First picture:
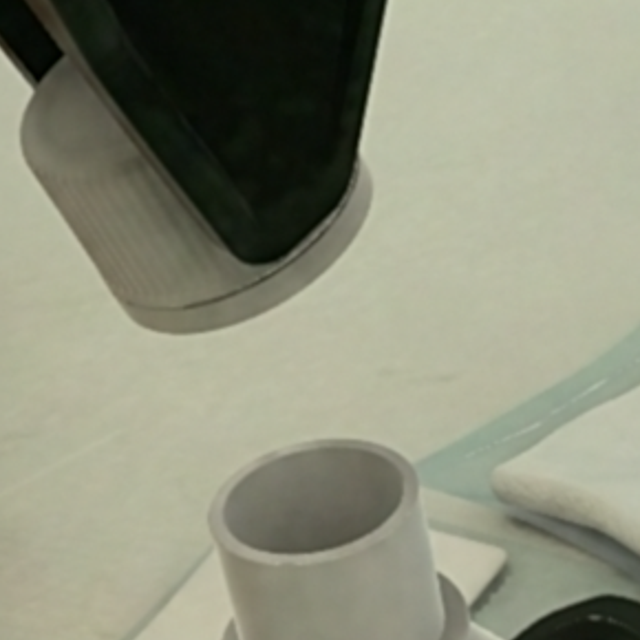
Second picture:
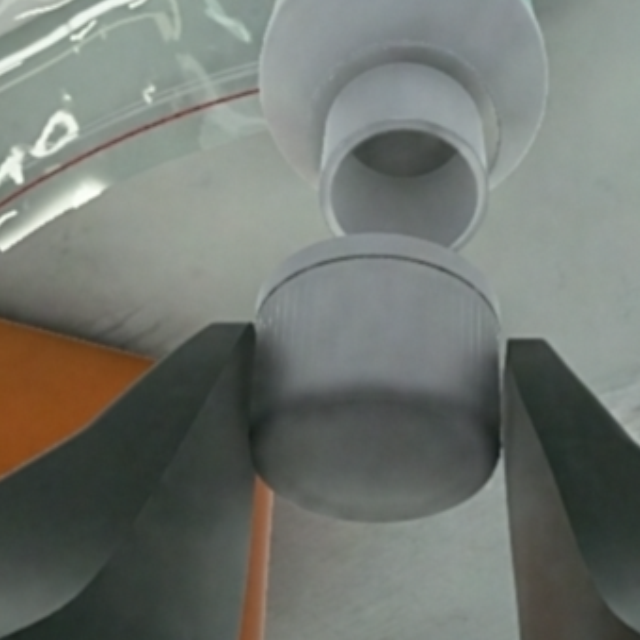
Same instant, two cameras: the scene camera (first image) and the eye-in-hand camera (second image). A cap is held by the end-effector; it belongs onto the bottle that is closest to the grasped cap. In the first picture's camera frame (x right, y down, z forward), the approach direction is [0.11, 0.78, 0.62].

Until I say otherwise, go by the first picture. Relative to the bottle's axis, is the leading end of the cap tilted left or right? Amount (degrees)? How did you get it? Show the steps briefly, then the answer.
Leading end at (244, 235)
10 mm back along its center line: (196, 157)
If it were straight, that would be at (223, 142)
The difference has a component of 29.2 px left
At about 10.52 px/mm, that's 29.2 / 10.52 = 2.8 mm
Its rear end leans asin(2.8 / 10) = 16° that way, so its leading end points right
So: 16° right

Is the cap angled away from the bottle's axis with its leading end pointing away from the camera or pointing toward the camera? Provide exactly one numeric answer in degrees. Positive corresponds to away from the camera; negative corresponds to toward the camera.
6

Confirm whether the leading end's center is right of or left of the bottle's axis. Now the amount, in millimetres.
0.8 mm left

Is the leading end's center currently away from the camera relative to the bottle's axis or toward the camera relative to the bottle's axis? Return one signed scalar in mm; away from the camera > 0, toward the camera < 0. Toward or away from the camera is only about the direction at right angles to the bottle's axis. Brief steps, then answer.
The first picture: leading end at (244, 235), bottle at (313, 498)
The second picture: leading end at (378, 316), bottle at (404, 196)
Let g be the gap along the axis, d the offset away from the first picture's camera, and s the offset to the right in the first picture
s ≈ -0.8 mm
In the first picture it looks 26.8 mm out along the axis: 0.83 g + 0.56 d = 26.8
In the second picture it looks -3.0 mm across the axis (right is positive): -0.92 d + 0.38 s = -3.0
Solving: g = 30.3 mm, d = 2.9 mm
So: 2.9

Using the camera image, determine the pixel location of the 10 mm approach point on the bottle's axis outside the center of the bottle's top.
(295, 420)

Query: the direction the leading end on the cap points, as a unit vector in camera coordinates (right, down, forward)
[0.35, 0.62, 0.70]

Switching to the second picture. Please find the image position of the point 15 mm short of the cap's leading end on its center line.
(375, 421)

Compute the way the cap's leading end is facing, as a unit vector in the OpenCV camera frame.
[0.00, -0.78, 0.62]

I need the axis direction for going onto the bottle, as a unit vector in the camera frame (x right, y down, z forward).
[-0.02, -0.56, 0.83]

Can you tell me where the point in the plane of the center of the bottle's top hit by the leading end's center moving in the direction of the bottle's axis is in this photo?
(381, 194)

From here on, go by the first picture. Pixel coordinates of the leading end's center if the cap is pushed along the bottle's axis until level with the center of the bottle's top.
(302, 484)
